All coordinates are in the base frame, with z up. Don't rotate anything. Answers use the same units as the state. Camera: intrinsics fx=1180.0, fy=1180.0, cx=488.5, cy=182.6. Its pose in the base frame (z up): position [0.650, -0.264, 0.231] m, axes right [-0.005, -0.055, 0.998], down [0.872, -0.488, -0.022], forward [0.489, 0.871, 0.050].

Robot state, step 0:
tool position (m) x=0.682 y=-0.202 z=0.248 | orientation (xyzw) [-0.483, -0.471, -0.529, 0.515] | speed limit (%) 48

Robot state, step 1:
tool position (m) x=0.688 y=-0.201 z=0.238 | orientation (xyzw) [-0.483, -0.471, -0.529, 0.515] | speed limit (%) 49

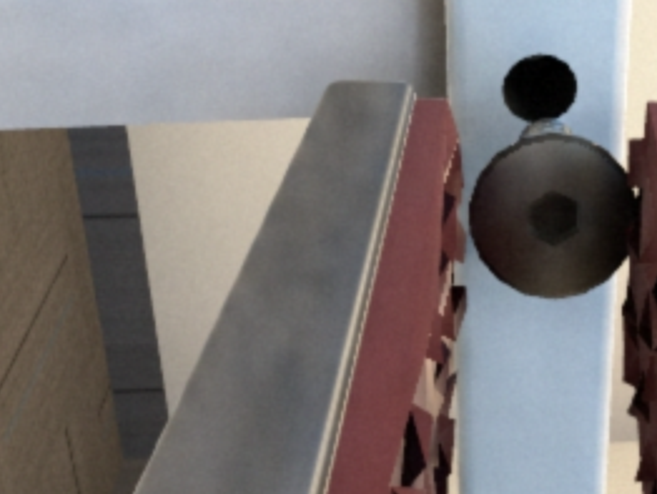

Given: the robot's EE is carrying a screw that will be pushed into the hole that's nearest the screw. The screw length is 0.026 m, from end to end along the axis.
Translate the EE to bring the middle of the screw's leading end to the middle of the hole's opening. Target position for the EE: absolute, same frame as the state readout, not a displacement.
x=0.685 y=-0.196 z=0.238

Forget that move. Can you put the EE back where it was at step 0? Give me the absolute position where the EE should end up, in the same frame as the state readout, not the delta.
x=0.682 y=-0.202 z=0.248

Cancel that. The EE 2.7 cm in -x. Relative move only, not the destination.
x=-0.027 y=0.000 z=0.000
